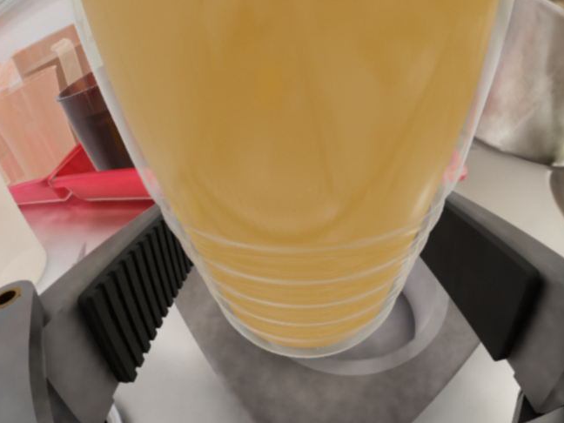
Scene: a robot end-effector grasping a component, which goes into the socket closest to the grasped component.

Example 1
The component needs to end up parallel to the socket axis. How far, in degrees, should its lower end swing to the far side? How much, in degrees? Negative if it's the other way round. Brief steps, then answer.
If it were straight, the component would be seen about 37° from end-on
It's seen about 36° from end-on
Its upper end leans 37 - 36 = 1° to the near side, so its lower end points to the far side
Answer: -1
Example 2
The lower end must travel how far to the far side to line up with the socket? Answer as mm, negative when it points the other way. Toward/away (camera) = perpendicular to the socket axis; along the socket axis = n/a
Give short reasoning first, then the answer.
Lower end at [306, 277], socket at [349, 275]
Gap along the axis ≈ 6.8 mm
Pushed straight in, it lands at [307, 288]
Its miss has a component of 13.6 px to the near side
Scale that way ≈ 2.08 px/mm
Offset = 13.6 / 2.08 = 6.5 mm
Answer: 6.5
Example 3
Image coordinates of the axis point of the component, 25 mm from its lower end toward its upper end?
[304, 228]
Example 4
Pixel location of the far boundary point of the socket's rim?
[347, 215]
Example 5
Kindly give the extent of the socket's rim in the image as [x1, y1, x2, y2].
[259, 216, 436, 359]
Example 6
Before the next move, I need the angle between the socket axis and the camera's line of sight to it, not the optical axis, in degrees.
38°
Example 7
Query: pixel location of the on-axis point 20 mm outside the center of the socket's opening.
[352, 240]
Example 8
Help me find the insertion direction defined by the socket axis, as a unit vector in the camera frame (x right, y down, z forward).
[0.06, 0.71, 0.70]
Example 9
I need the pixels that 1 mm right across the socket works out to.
2.5
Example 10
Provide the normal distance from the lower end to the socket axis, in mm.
17.3 mm
